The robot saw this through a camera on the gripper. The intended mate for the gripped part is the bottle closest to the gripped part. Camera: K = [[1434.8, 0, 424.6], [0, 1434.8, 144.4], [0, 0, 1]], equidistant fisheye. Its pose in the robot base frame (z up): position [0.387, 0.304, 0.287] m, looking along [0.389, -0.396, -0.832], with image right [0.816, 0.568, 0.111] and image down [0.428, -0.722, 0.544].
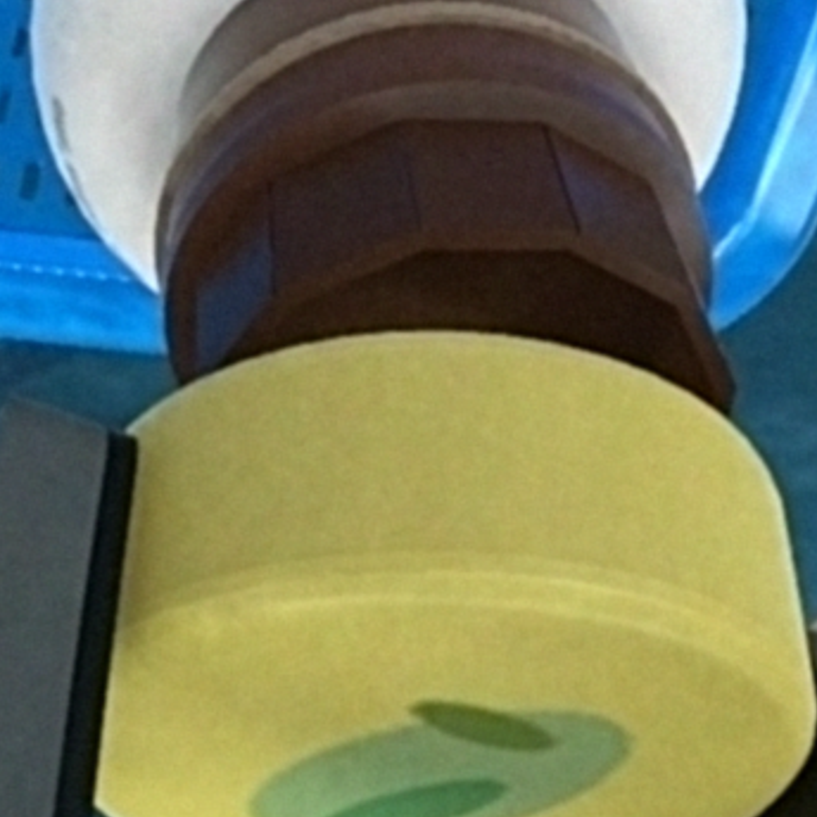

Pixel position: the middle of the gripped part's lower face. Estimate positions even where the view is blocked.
[431, 551]
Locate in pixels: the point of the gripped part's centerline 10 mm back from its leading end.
[431, 703]
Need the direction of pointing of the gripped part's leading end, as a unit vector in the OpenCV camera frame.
[0.00, -0.65, 0.76]
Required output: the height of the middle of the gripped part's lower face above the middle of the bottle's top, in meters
0.0083 m
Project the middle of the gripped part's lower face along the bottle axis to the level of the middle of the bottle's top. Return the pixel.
[416, 450]
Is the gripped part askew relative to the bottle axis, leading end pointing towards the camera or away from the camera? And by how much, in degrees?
towards, 6 degrees
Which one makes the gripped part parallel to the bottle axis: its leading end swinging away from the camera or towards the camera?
away
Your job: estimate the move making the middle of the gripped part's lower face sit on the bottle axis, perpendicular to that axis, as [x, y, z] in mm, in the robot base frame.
[2.7, 1.7, 0.0]
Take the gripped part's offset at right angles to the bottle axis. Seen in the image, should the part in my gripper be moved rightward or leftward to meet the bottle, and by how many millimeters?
Rightward, 3.1 mm
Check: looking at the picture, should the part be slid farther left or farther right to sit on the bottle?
Farther right
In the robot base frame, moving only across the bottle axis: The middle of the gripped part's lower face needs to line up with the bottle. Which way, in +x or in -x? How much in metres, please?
+x, 0.0027 m
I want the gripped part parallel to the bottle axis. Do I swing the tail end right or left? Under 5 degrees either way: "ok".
right
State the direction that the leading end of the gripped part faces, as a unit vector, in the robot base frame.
[0.02, 0.17, -0.99]
